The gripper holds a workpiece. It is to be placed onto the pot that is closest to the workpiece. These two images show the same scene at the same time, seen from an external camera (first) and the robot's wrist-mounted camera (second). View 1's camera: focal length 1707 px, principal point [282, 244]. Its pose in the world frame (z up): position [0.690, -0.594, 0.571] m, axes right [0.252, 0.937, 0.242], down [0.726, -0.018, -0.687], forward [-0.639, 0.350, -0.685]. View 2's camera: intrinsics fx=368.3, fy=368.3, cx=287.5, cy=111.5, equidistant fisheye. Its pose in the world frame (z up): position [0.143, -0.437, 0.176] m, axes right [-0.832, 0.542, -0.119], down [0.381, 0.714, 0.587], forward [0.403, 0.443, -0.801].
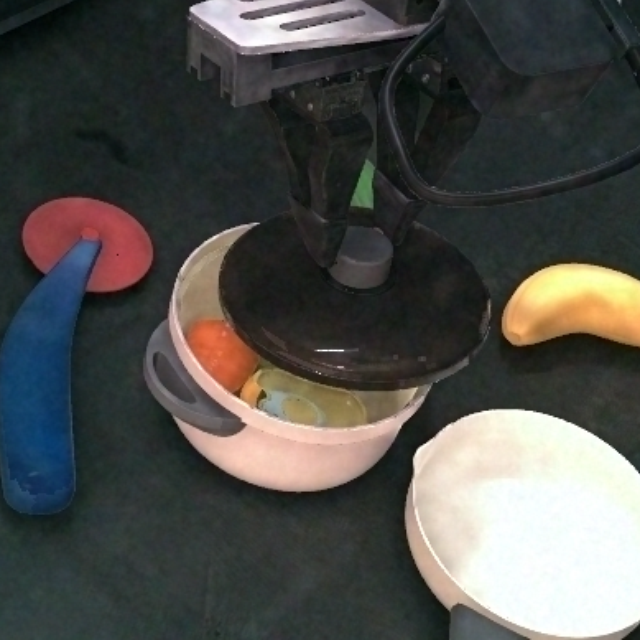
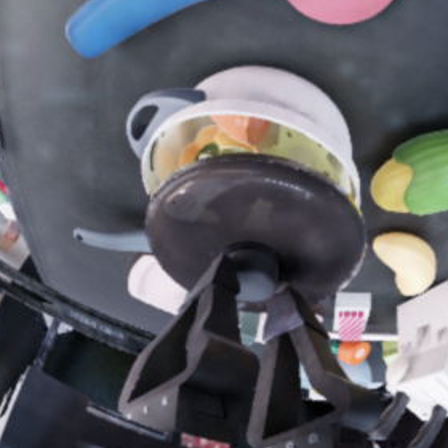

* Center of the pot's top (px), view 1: [308, 320]
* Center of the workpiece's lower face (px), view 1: [353, 300]
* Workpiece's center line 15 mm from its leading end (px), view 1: [358, 272]
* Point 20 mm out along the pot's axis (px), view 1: [320, 288]
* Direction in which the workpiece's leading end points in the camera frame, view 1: [-0.11, 0.79, 0.60]
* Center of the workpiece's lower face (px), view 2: [254, 242]
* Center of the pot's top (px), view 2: [246, 202]
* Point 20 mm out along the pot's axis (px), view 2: [238, 233]
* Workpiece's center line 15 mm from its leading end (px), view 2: [251, 264]
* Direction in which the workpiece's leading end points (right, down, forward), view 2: [0.03, -0.45, 0.89]
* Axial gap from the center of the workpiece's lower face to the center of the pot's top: 14.7 mm
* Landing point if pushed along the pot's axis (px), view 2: [259, 220]
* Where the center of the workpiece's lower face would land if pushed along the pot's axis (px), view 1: [344, 324]

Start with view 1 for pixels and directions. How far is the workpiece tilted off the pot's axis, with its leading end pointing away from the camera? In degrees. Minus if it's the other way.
-5.4

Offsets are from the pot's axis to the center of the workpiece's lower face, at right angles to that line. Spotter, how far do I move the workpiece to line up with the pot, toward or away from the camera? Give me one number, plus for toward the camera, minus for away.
+5.8 mm

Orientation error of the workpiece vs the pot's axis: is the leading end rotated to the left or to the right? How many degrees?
Right, 9.5 deg

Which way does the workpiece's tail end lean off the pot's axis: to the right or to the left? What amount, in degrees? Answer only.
Left, 9.5 deg

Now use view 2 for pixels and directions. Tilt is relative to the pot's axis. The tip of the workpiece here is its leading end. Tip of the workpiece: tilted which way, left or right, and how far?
3.0° to the left

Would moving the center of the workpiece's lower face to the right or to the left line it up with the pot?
Left

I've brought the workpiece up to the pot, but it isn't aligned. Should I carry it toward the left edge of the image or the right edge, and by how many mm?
The left edge, 9.1 mm
